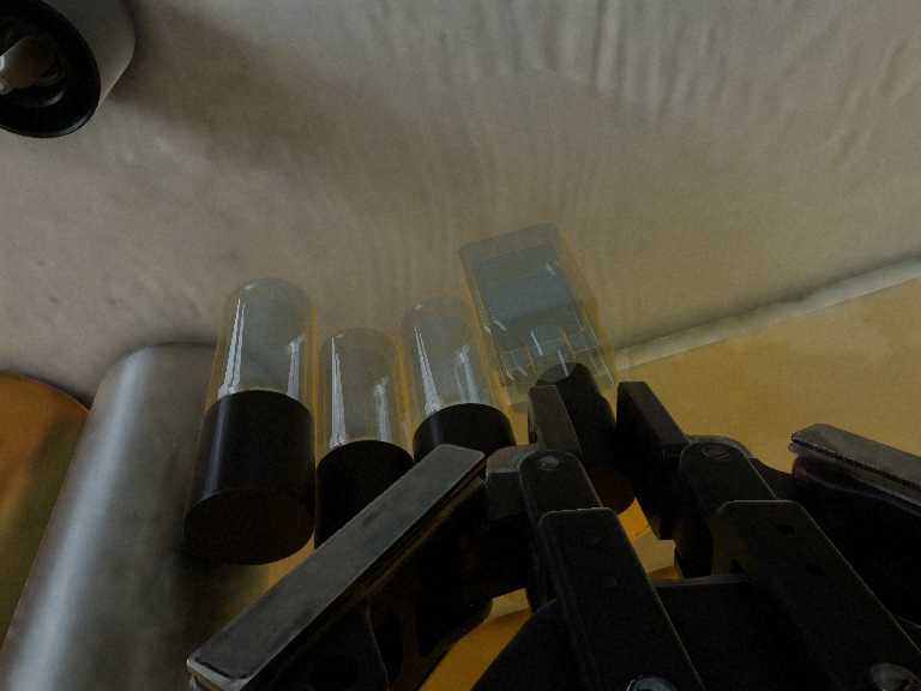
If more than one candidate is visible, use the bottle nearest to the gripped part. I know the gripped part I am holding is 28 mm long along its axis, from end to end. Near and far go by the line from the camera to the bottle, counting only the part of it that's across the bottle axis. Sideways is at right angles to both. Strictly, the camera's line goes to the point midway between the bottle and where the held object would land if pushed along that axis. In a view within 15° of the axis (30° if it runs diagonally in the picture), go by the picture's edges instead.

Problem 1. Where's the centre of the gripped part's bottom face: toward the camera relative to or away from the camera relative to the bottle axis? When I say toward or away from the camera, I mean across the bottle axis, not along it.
away

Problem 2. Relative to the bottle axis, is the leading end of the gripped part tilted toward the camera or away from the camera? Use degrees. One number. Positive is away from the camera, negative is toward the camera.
3.9

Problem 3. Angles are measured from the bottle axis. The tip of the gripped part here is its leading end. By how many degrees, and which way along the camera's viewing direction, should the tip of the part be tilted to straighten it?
3.9° toward the camera

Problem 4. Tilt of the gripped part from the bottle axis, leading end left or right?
right
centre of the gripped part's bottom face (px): (576, 417)
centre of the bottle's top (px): (555, 365)
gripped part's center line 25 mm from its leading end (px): (595, 489)
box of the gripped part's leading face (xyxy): [541, 390, 612, 442]
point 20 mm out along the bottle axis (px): (574, 414)
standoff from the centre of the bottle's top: 18 mm
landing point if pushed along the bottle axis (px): (558, 372)
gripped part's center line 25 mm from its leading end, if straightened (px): (606, 490)
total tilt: 6.7°
